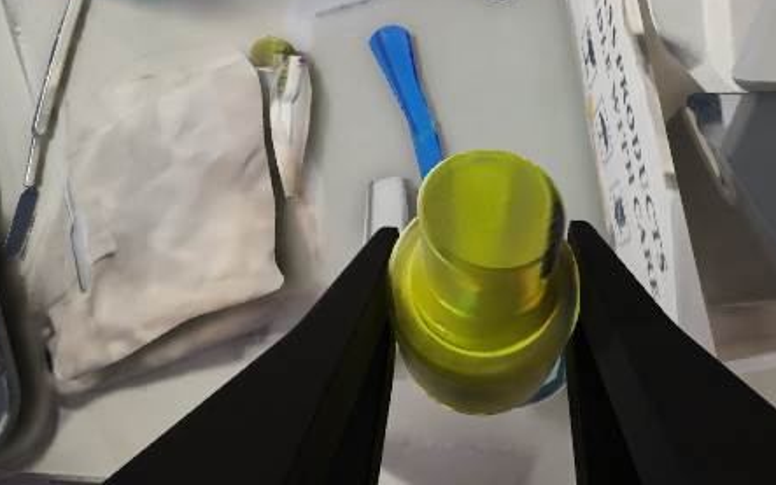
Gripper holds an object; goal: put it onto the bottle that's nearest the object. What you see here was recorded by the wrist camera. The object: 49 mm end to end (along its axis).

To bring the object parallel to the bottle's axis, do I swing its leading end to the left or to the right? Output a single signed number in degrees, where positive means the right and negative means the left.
1.5
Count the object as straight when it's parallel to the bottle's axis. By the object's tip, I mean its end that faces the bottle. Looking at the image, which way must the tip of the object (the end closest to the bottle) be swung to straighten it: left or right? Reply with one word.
right
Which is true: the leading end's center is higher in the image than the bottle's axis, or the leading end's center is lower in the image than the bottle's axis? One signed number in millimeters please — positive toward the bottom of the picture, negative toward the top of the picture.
-3.6
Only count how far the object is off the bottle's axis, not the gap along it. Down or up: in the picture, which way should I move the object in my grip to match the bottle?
down
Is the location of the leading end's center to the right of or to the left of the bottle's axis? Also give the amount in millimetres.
8.0 mm left
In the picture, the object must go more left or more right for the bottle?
More right
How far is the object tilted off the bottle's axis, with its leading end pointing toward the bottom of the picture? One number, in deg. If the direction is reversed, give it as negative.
15.1
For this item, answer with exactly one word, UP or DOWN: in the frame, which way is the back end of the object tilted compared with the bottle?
UP
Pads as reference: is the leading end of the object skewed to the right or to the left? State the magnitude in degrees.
1.0° left
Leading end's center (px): (478, 327)
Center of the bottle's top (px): (516, 345)
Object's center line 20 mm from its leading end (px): (482, 290)
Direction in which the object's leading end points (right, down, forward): [-0.04, 0.52, 0.86]
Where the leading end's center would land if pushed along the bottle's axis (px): (477, 327)
